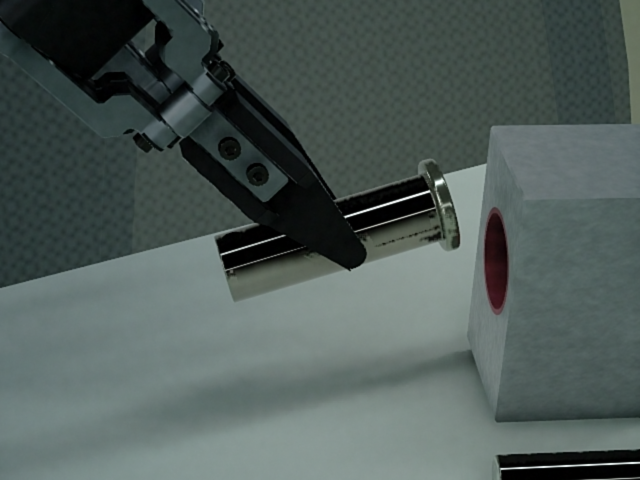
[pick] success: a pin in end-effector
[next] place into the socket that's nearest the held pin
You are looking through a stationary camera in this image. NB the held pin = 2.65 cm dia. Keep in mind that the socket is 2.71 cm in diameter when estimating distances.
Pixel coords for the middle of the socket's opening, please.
(495, 261)
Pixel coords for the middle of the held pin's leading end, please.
(445, 203)
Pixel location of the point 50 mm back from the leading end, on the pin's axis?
(274, 254)
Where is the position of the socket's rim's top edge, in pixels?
(494, 212)
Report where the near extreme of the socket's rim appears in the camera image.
(507, 261)
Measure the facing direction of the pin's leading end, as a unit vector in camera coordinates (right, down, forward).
[0.96, -0.29, 0.06]
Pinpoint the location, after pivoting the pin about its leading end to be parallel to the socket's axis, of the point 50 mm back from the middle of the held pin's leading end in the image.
(267, 206)
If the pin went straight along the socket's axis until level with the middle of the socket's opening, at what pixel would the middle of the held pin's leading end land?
(493, 202)
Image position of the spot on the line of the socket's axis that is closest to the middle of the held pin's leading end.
(448, 262)
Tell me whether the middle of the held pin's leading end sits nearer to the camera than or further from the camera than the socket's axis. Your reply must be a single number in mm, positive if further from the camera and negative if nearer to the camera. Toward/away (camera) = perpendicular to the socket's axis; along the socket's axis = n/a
1.6
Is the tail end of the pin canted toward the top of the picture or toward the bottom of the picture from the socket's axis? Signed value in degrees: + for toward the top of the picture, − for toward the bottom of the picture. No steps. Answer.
-15.4
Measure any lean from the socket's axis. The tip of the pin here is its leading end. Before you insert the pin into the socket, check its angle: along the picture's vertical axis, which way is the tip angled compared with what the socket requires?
Up
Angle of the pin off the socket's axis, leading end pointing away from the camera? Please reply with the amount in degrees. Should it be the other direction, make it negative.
-2.6
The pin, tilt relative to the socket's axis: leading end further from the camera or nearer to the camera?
nearer
